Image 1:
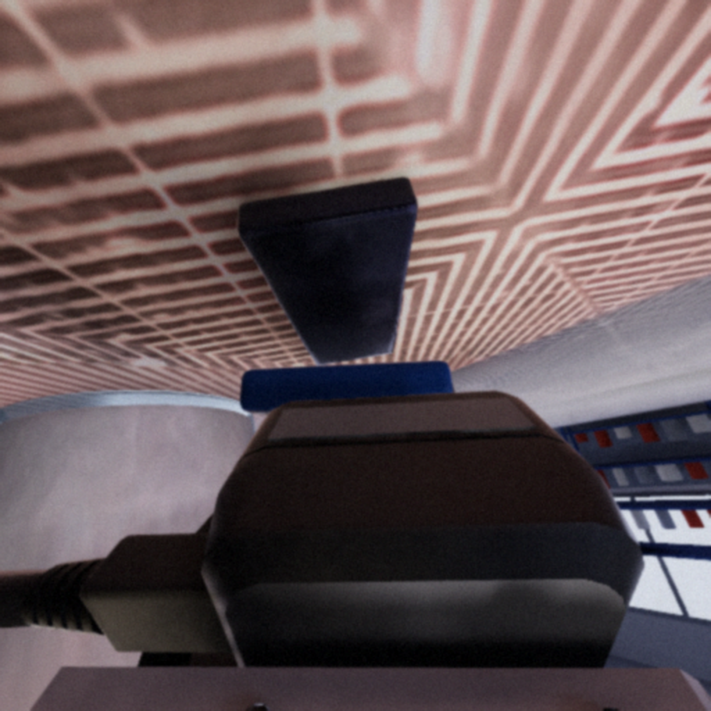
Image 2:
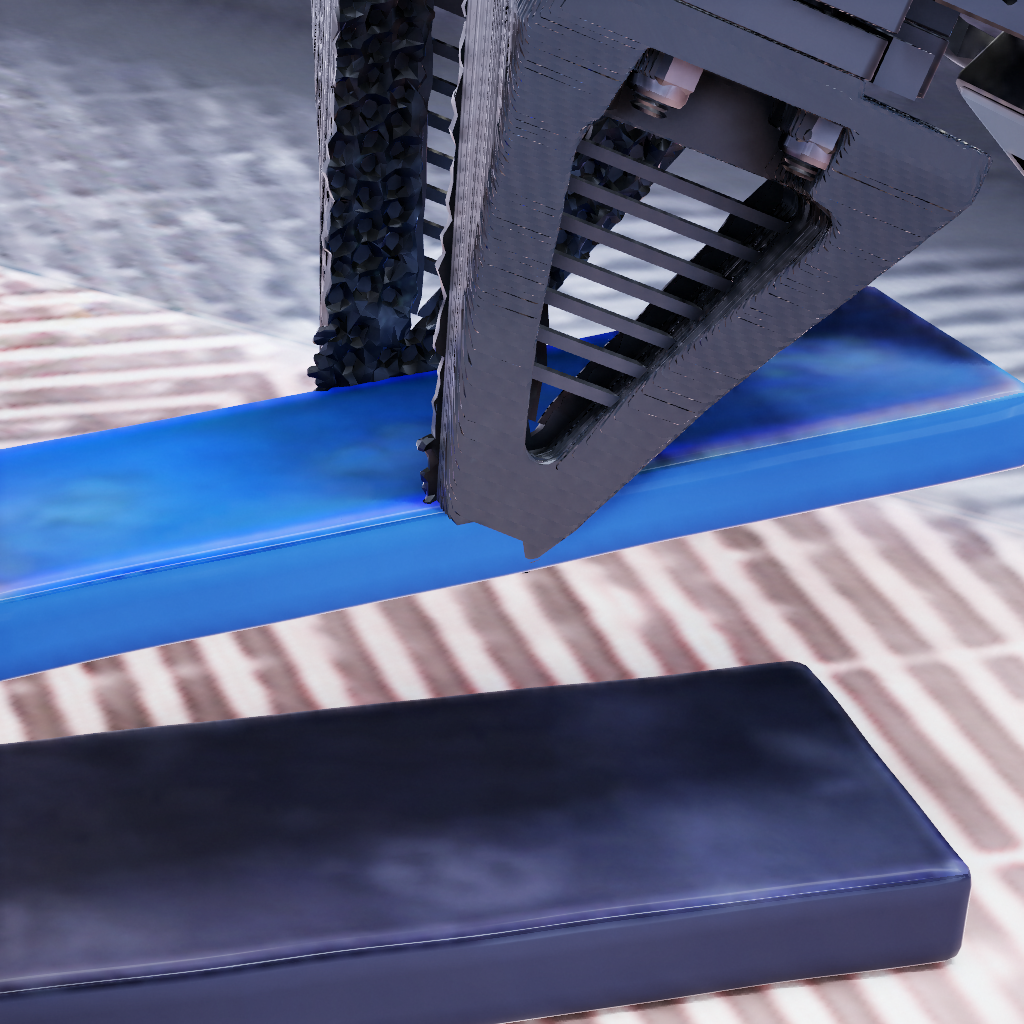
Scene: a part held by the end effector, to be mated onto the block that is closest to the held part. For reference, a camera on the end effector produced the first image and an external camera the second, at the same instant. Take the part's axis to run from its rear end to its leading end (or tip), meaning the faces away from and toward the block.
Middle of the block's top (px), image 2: (419, 809)
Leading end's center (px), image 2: (467, 508)
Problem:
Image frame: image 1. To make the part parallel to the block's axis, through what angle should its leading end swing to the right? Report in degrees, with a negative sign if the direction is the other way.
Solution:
-7
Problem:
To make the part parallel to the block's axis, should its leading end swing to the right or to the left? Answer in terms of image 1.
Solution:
Left
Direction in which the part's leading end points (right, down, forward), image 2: [0.09, 0.93, 0.36]
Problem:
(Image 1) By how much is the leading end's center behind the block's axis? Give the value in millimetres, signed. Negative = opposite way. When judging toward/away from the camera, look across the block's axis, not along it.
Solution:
-4
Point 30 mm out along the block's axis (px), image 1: (354, 366)
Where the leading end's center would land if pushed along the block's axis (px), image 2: (448, 804)
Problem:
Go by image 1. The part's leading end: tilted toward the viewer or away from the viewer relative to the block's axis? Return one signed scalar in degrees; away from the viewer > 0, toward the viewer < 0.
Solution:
-7
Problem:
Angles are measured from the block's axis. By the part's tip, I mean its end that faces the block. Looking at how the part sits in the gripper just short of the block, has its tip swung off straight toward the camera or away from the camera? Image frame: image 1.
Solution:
Its tip has swung 7° toward the camera.
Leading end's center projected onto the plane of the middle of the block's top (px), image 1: (345, 315)
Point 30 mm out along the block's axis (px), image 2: (430, 619)
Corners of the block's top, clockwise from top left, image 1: (235, 233), (420, 202), (394, 354), (316, 367)
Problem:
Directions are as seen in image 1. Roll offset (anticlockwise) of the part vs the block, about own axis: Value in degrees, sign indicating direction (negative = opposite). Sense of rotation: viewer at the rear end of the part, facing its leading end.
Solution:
1
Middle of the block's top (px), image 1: (347, 318)
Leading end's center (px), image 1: (358, 394)
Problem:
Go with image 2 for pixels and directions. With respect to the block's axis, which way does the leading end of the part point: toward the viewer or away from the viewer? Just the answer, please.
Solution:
Toward
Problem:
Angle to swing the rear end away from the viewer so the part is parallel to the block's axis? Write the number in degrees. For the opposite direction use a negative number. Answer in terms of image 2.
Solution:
-4
